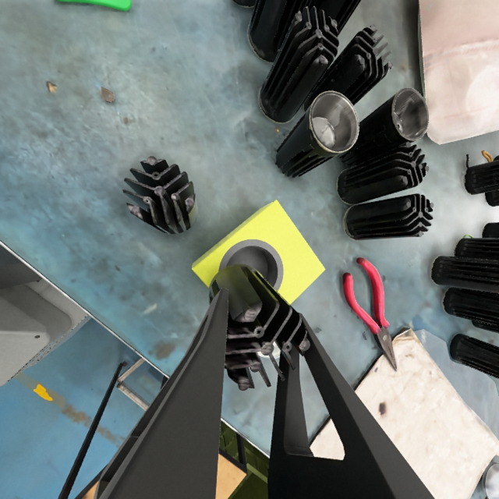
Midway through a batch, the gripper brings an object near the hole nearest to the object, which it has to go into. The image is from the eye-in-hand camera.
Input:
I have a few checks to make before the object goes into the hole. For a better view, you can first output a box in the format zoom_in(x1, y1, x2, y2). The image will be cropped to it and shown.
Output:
zoom_in(180, 200, 370, 390)
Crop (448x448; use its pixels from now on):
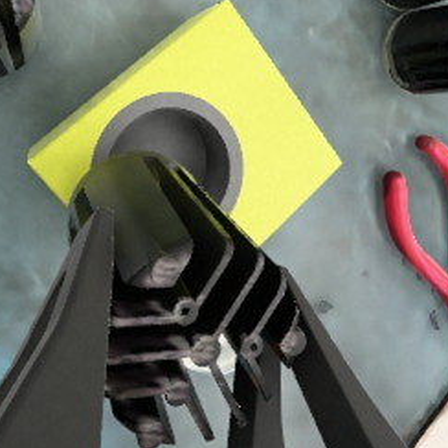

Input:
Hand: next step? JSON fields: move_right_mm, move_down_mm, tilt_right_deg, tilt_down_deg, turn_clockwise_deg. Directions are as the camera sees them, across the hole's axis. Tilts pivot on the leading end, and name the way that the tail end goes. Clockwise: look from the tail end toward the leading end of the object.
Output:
{"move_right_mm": 16.0, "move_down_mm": -14.2, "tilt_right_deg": 2, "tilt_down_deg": -6, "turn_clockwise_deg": 0}
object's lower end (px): [135, 217]
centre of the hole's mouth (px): [170, 172]
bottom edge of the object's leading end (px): [134, 282]
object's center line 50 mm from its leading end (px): [172, 287]
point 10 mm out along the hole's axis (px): [178, 176]
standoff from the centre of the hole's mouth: 8.9 mm
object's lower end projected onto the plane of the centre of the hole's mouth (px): [130, 211]
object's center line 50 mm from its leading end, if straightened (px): [179, 267]
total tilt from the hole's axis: 5.9°
